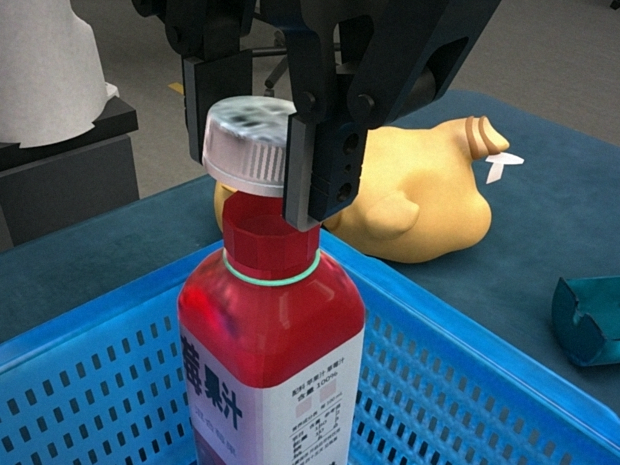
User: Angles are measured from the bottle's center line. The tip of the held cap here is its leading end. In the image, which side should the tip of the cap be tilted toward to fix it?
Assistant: Right
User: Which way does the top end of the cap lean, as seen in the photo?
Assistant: Right
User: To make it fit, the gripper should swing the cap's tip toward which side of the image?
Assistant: Right
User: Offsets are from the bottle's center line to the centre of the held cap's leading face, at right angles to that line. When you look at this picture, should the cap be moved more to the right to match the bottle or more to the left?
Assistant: right
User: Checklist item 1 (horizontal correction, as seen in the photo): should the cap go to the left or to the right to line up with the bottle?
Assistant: Right
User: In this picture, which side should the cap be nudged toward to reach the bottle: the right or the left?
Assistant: It should be nudged toward the right.
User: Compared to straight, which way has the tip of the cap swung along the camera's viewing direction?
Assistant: Toward the camera
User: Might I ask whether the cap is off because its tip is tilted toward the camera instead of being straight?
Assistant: Yes
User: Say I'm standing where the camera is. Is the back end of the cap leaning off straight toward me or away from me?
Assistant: Away
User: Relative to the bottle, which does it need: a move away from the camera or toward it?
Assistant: away
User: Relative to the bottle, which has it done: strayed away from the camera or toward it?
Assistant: toward
